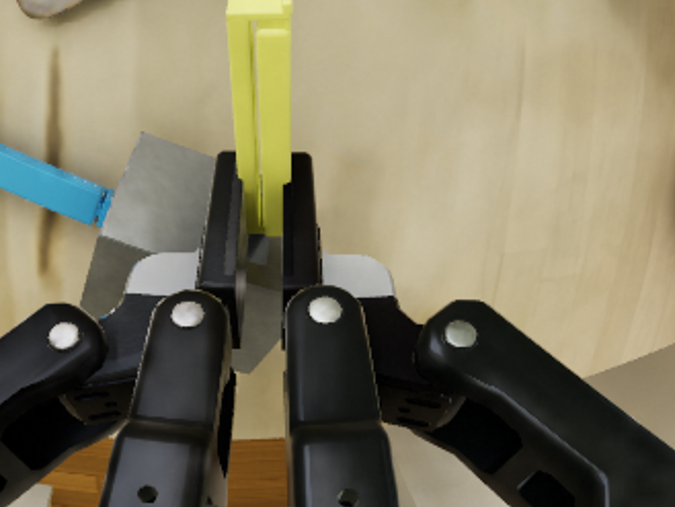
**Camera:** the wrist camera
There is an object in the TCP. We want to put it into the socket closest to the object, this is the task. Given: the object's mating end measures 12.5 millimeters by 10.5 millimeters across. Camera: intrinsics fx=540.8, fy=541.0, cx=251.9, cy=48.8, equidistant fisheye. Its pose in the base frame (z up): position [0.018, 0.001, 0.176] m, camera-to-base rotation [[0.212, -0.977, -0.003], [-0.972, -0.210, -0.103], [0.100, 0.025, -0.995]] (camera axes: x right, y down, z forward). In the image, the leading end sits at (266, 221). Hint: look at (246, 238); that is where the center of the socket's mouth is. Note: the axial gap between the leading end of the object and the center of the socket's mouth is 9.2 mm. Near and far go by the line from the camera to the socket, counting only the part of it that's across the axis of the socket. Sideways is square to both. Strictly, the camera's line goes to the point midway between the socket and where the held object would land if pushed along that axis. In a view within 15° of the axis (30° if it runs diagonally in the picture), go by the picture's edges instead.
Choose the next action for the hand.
Tilt the object's back end 21° right and 9° to the far side, pivoting on its leading end. Turn it 3° clockwise, as seen from its back end. Move the object 2.1 mm left and 1.0 mm to the far side. Then push it straight in.
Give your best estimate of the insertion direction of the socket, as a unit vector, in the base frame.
[-0.87, 0.12, -0.47]
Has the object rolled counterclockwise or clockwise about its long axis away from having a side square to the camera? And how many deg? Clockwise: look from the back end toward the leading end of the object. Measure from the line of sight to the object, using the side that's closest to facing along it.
clockwise, 2°
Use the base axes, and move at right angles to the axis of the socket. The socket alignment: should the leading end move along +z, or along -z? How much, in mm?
-z, 1.4 mm
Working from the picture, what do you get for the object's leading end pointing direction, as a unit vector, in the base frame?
[-0.84, -0.27, -0.47]
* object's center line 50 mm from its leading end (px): (259, 21)
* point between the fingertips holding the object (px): (266, 184)
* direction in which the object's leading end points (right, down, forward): [0.04, 0.87, 0.50]
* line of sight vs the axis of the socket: 44°
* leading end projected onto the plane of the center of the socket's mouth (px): (252, 245)
